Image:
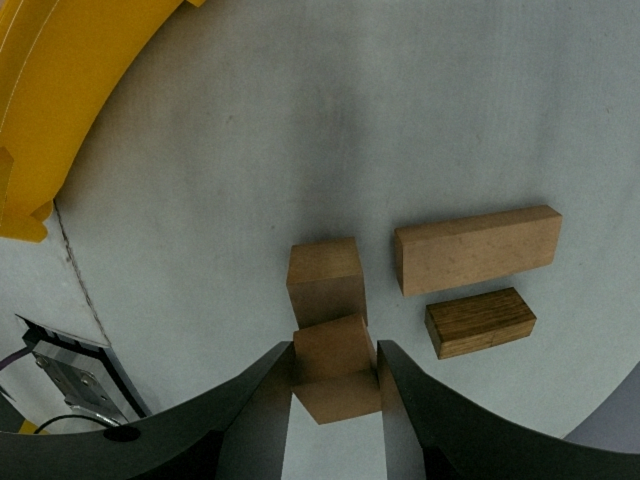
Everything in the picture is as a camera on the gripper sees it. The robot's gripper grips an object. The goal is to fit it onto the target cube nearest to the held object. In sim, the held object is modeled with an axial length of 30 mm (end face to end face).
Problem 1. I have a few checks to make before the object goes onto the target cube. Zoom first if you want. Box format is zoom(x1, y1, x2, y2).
zoom(230, 220, 460, 450)
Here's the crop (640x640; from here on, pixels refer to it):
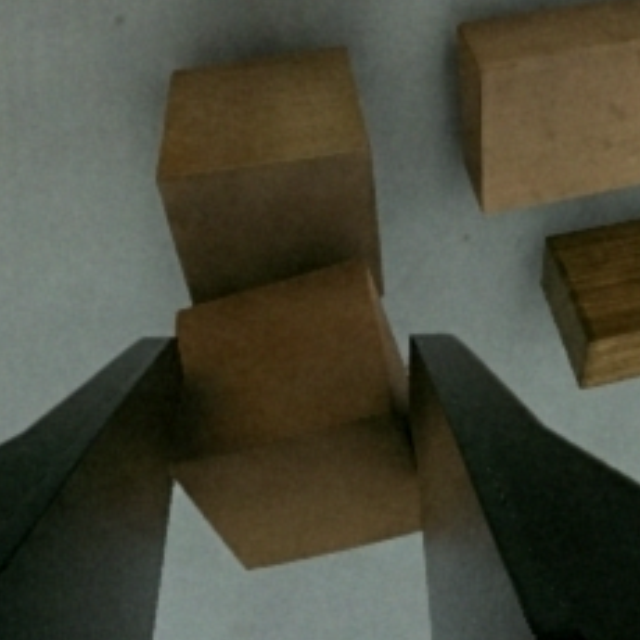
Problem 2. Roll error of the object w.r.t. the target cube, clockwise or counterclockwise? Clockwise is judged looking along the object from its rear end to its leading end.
counterclockwise
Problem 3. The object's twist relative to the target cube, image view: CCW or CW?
CCW
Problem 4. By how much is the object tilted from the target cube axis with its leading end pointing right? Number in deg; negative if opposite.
-0.8
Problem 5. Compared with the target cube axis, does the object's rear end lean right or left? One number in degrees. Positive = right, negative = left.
0.8
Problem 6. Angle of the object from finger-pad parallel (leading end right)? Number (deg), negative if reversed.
-4.5
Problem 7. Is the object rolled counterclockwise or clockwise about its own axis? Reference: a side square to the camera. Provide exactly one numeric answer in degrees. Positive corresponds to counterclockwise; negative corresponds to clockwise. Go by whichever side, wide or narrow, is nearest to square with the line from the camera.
14.8
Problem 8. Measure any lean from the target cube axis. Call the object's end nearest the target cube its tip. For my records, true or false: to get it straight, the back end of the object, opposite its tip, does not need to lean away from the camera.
False
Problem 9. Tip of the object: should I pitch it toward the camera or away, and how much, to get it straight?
Toward, 4.2°
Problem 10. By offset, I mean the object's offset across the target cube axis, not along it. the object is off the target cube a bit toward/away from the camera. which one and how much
away, 20 mm
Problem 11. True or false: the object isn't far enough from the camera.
False
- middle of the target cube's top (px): (277, 244)
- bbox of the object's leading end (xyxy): [174, 253, 410, 425]
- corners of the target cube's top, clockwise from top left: (152, 177), (372, 147), (386, 301), (195, 324)
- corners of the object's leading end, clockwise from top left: (174, 308), (363, 253), (410, 379), (243, 425)
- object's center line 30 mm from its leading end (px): (312, 502)
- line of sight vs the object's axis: 45.0°
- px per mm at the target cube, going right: 6.9
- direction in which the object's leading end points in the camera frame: [-0.02, -0.41, 0.91]
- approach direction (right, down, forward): [-0.01, -0.48, 0.88]
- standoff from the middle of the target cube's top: 3 mm
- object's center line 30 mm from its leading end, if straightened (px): (309, 511)
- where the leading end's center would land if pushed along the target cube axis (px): (297, 333)
